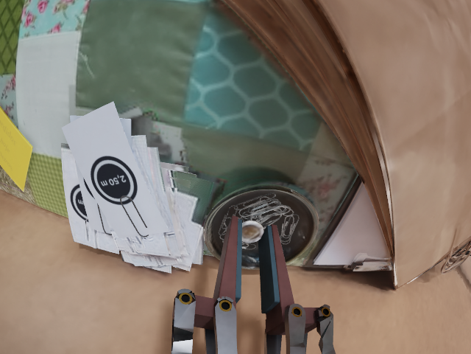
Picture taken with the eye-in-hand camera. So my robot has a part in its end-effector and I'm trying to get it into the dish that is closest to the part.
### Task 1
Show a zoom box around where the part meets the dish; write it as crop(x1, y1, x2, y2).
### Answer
crop(150, 64, 440, 354)
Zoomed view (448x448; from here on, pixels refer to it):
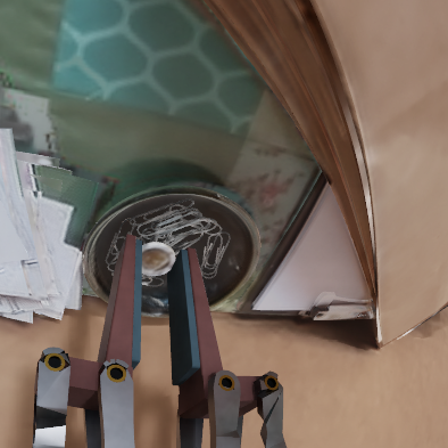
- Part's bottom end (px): (154, 258)
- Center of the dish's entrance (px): (174, 266)
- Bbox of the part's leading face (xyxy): [133, 242, 175, 273]
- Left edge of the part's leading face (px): (133, 260)
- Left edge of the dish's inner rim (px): (88, 275)
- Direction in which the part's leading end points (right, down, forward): [0.01, -0.45, 0.89]
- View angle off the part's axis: 41 degrees
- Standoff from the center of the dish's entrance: 0.0025 m
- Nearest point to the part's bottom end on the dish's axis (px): (174, 270)
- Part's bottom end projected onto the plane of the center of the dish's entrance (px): (154, 254)
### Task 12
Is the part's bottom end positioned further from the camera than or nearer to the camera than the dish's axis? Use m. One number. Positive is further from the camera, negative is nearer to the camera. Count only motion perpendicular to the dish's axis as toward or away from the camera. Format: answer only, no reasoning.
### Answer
-0.0100
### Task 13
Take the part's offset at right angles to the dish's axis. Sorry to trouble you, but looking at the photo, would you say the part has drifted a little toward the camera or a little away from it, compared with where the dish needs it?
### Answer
toward
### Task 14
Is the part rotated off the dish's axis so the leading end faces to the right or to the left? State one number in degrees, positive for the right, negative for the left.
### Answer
0
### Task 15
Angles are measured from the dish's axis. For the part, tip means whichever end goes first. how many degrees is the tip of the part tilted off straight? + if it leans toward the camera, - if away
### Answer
-4°
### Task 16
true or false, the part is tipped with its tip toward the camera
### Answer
false
